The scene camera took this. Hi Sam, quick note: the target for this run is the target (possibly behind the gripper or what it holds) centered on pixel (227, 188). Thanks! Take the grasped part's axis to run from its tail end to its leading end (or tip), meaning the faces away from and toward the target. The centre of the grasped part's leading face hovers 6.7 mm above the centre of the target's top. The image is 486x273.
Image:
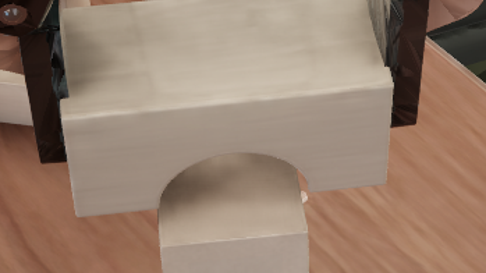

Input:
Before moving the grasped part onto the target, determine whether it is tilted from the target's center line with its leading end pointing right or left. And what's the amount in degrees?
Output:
Left, 1°
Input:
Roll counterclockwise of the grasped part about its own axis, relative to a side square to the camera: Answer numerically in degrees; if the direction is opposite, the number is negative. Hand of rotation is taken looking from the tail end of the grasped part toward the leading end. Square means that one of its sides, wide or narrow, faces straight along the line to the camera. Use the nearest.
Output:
5
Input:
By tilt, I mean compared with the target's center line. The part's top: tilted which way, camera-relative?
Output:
Toward the camera.
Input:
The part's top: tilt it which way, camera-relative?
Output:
Away from the camera.
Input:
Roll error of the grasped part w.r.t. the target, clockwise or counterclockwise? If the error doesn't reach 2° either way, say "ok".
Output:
ok
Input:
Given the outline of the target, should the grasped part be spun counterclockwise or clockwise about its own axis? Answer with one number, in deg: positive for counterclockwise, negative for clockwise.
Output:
-1
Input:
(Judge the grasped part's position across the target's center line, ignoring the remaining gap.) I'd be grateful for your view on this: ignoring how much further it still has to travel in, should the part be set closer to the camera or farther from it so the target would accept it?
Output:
closer
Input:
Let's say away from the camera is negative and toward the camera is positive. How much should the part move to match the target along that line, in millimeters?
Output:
+4.8 mm
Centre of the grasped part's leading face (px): (224, 147)
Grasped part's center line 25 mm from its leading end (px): (221, 58)
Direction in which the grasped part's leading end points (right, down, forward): [-0.02, 0.65, 0.76]
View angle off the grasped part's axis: 42°
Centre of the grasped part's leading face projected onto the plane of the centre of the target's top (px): (226, 173)
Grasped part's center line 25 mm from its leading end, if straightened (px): (218, 45)
